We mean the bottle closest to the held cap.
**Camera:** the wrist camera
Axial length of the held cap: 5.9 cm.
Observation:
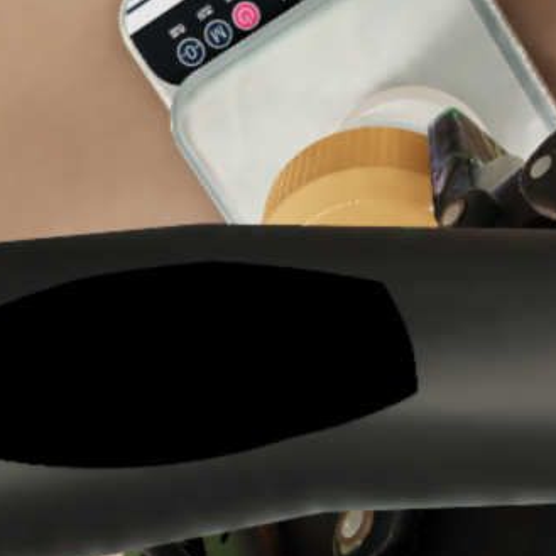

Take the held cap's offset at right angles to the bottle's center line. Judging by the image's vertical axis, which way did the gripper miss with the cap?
Down

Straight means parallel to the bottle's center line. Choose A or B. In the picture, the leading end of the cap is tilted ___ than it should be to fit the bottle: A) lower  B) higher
B

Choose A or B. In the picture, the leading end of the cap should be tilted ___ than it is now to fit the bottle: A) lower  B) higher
A
